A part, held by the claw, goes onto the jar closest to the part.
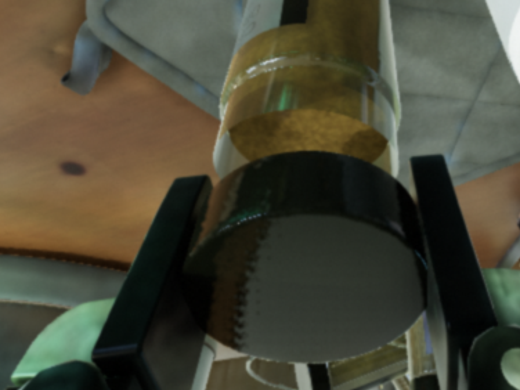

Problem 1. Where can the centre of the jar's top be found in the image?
x=309, y=135
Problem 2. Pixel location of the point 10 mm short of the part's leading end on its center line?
x=308, y=279
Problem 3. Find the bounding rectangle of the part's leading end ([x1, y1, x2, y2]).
[198, 149, 419, 299]
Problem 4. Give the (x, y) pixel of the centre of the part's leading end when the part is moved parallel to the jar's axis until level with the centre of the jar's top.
x=315, y=144
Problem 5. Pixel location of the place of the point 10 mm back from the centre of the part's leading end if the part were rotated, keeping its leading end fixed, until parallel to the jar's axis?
x=307, y=286
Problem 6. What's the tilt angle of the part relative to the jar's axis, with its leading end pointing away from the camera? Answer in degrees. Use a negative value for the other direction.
13.6
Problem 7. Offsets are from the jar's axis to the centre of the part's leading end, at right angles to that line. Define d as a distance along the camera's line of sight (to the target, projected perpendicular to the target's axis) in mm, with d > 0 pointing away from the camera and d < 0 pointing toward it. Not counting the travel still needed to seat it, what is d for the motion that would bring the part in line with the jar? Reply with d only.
-3.1
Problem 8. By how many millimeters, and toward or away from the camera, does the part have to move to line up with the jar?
3.1 mm toward the camera.
